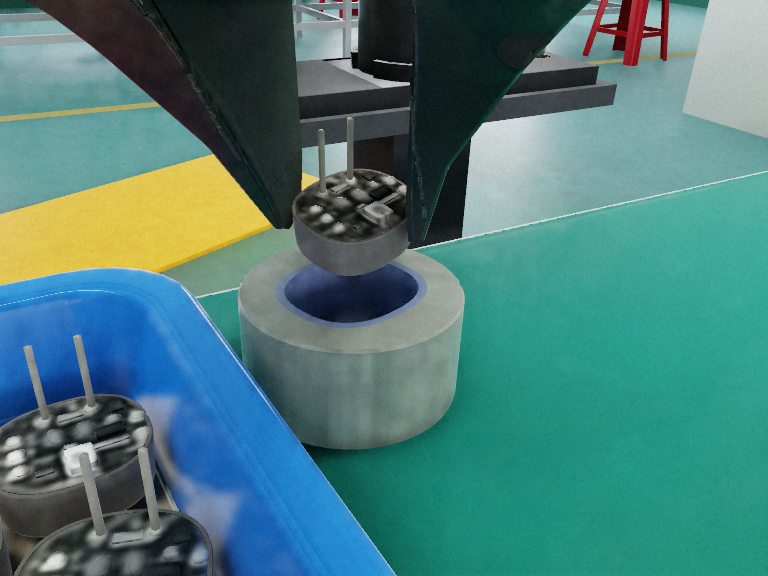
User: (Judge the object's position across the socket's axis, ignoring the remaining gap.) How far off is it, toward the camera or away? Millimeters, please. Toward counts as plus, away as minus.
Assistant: -11.9 mm
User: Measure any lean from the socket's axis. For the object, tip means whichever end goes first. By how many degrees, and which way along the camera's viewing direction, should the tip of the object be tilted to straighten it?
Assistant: 14° toward the camera
